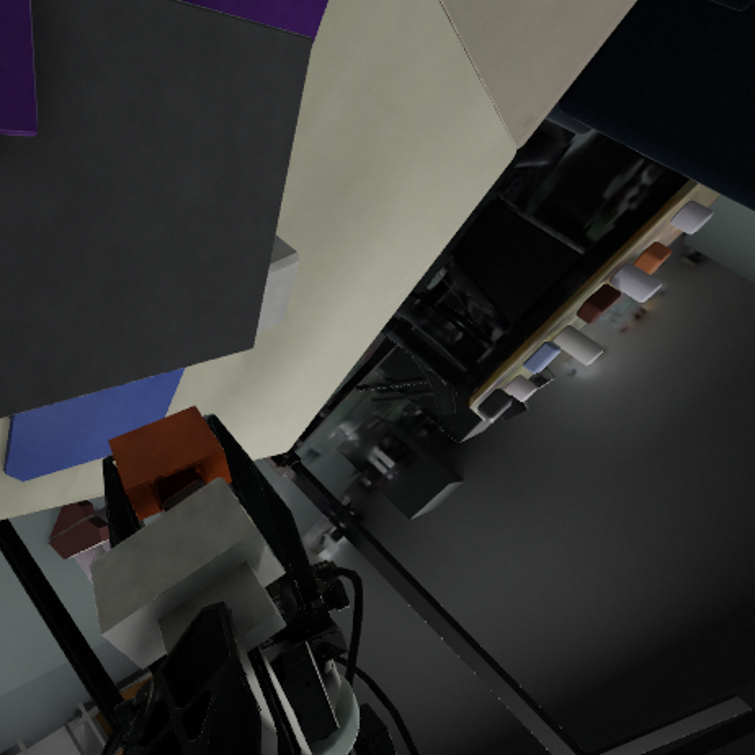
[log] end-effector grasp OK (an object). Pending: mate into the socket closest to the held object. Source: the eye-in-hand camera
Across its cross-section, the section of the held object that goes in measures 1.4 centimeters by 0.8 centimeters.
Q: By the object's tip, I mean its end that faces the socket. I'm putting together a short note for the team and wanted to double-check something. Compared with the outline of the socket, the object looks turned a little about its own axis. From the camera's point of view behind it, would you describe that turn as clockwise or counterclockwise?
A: Counterclockwise

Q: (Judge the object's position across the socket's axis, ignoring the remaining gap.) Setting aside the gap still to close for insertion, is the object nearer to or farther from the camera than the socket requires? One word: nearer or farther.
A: farther

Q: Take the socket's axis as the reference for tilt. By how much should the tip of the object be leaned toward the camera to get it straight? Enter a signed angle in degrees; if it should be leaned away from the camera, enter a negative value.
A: 7°

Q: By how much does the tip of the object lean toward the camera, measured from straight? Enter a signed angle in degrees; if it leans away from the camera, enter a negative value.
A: -7°

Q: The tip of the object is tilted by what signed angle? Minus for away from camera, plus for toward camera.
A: -7°
